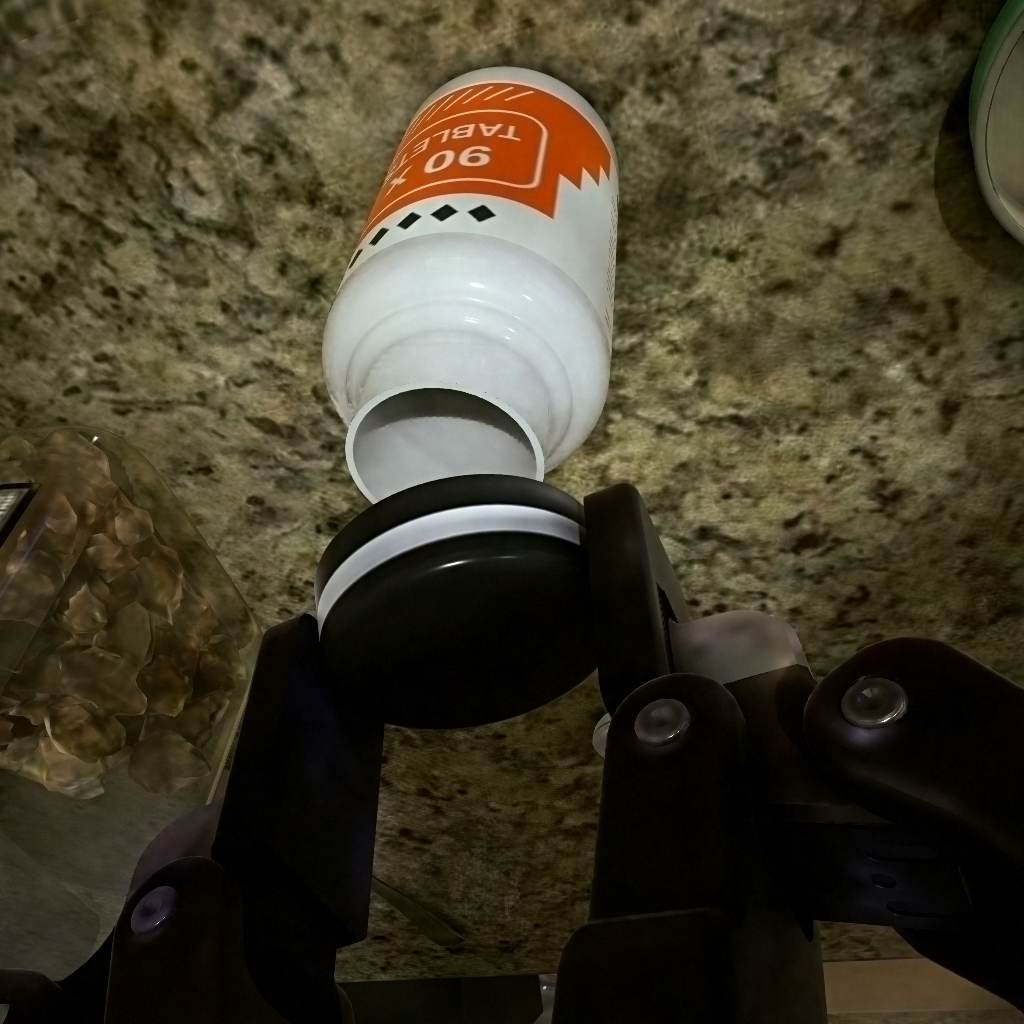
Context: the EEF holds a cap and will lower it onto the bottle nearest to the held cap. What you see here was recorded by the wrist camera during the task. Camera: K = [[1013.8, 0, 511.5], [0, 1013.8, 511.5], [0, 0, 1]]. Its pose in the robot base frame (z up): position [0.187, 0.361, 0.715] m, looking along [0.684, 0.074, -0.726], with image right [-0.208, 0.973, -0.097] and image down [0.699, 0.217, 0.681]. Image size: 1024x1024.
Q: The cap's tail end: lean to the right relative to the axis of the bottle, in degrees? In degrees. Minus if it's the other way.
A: 18
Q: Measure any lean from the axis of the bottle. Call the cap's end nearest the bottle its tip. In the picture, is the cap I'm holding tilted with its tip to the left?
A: Yes
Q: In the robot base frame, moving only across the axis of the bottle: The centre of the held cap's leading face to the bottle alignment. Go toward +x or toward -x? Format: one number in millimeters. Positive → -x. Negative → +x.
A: -2
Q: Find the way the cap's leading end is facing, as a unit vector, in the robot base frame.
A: [-0.04, -0.31, -0.95]
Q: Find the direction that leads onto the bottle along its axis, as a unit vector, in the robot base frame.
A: [0.00, 0.00, -1.00]
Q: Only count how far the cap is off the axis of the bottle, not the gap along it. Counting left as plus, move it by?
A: 5 mm
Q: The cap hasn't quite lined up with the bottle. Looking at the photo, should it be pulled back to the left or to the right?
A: It should be pulled back to the left.
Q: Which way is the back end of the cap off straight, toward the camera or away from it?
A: Away from the camera, by 3°.
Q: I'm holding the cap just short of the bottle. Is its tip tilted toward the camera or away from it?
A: Toward the camera.
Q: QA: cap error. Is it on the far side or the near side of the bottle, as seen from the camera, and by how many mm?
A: Near side, 2 mm
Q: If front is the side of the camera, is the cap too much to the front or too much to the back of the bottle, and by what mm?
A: Too much to the front, 2 mm.
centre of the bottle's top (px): [444, 463]
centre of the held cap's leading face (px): [460, 571]
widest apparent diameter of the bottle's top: 202 px
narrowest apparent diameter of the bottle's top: 151 px
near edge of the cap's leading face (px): [485, 471]
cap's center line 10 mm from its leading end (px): [472, 630]
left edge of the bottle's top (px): [344, 442]
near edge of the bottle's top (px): [459, 383]
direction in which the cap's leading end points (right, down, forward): [-0.20, -0.75, 0.64]
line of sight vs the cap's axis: 53°
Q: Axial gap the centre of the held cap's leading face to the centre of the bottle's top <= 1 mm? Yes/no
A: no
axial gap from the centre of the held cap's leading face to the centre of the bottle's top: 24 mm
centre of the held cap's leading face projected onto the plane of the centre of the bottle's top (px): [480, 461]
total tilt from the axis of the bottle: 18°
